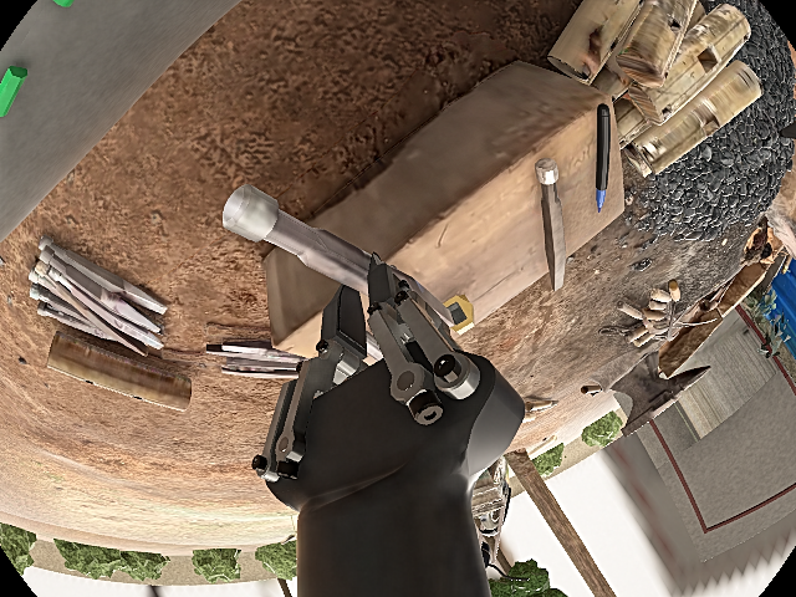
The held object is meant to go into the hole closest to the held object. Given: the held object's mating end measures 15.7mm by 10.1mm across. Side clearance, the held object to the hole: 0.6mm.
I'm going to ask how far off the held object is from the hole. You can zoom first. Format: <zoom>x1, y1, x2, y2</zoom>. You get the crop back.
<zoom>380, 250, 510, 380</zoom>
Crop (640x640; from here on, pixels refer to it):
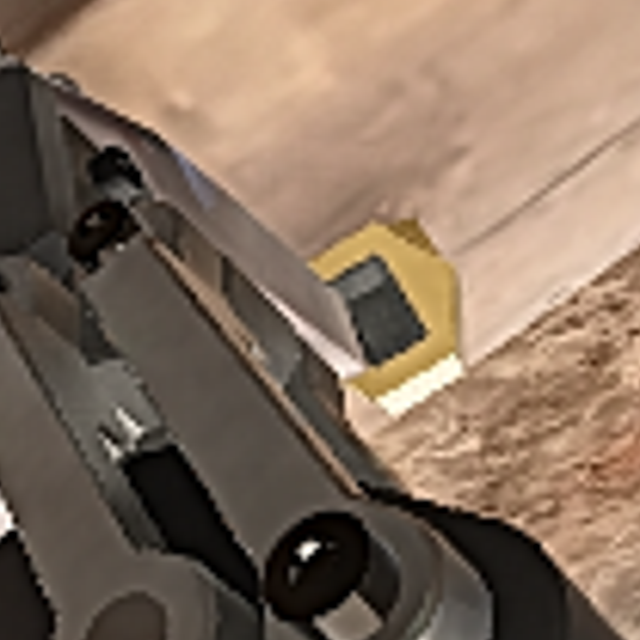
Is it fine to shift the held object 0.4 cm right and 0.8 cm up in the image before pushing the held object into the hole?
Not yet. Tilt the held object's tail end 15° right and 6° down in the image, pivoting on its leading end. Roll it 9° counterclockwise, as seen from its tail end. Then make that move, and guide it straight in.
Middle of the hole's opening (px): [375, 310]
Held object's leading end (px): [344, 339]
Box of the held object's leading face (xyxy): [318, 296, 371, 383]
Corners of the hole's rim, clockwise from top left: [328, 288], [378, 258], [422, 332], [372, 362]
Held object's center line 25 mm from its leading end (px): [287, 309]
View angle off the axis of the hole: 9°
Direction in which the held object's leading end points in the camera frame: [0.51, 0.26, 0.82]
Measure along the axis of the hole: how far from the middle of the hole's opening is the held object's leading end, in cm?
Unclear when looking along the axis: about 0 to 3 cm. A side view would help.
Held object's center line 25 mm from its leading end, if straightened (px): [326, 323]
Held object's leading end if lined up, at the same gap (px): [364, 297]
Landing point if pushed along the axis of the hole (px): [356, 350]
